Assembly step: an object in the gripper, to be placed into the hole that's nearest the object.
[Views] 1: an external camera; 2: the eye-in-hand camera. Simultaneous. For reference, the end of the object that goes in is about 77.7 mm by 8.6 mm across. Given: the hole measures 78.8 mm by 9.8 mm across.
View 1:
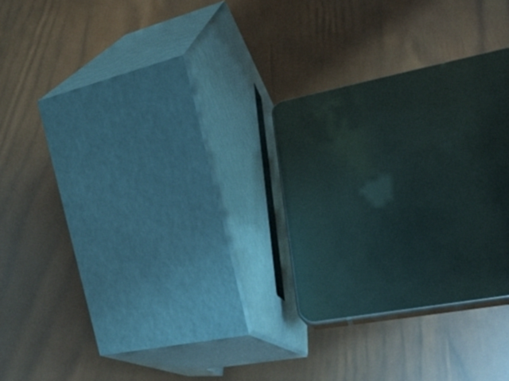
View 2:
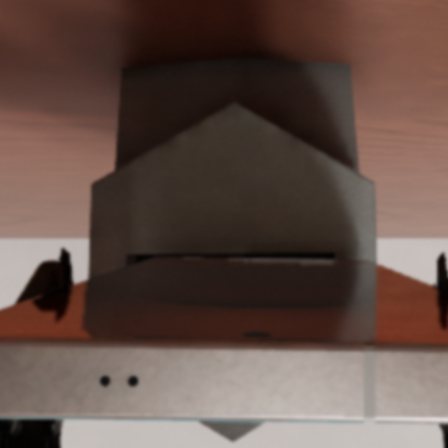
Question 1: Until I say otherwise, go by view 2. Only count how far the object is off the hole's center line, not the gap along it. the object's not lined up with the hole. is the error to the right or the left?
to the right
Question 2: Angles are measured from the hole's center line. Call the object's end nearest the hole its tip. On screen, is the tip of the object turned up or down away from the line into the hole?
down
